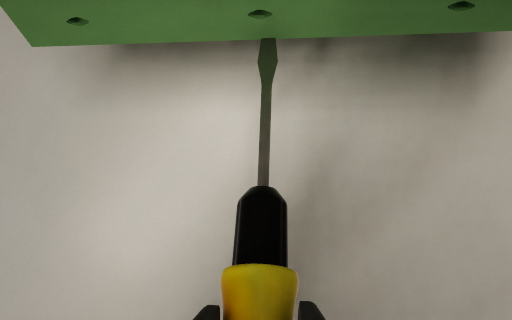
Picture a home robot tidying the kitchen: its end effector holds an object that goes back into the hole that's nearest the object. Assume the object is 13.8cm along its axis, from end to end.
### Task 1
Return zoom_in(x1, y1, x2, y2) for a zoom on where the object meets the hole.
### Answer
zoom_in(200, 0, 350, 150)
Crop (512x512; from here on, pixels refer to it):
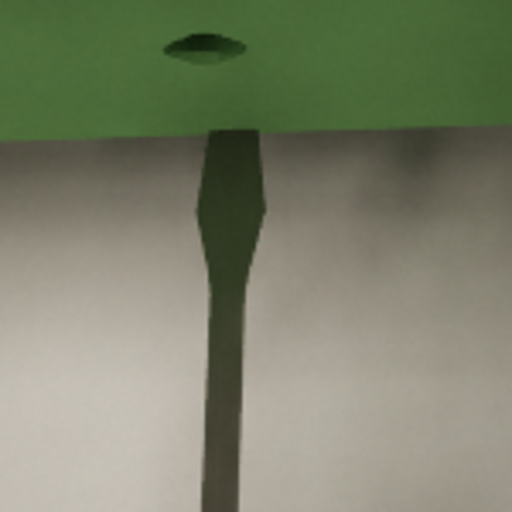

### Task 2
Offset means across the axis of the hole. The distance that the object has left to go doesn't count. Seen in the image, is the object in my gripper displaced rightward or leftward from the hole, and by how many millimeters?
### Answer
Rightward, 2.7 mm

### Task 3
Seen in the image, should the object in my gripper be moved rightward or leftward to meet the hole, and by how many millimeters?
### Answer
Leftward, 2.7 mm

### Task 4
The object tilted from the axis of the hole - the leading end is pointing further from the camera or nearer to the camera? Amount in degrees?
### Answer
1° nearer

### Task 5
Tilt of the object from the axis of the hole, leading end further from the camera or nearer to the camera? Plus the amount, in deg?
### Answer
1° nearer

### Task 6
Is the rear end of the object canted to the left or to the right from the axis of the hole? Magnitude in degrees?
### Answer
1° right

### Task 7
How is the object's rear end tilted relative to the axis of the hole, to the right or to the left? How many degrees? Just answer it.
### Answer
1° right

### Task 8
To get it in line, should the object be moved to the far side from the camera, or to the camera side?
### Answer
To the camera side, 7.1 mm.

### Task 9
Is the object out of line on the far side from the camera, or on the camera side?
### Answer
On the far side from the camera, 7.1 mm.

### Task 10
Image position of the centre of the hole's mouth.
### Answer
(205, 49)

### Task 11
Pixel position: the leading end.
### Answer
(233, 130)

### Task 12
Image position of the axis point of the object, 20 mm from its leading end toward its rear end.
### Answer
(226, 339)

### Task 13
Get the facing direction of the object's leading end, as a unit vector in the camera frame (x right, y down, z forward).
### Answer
[0.04, -0.90, 0.43]

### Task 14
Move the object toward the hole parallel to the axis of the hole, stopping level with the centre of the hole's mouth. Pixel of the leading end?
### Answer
(234, 112)
